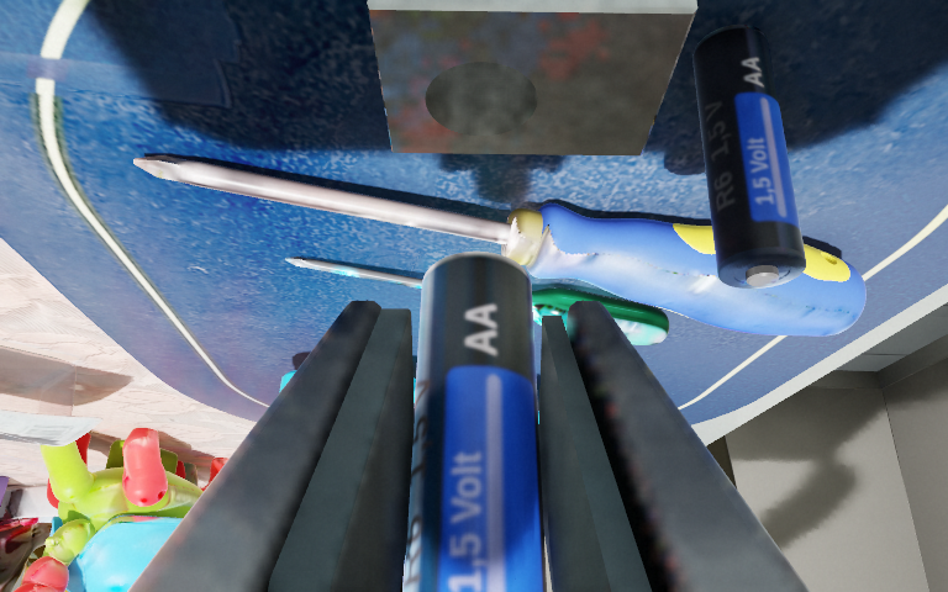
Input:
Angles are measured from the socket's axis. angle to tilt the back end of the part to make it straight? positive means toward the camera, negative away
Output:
-12°
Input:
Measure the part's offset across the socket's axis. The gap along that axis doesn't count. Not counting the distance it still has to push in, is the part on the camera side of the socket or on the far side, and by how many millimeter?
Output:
On the far side, 2.5 mm.
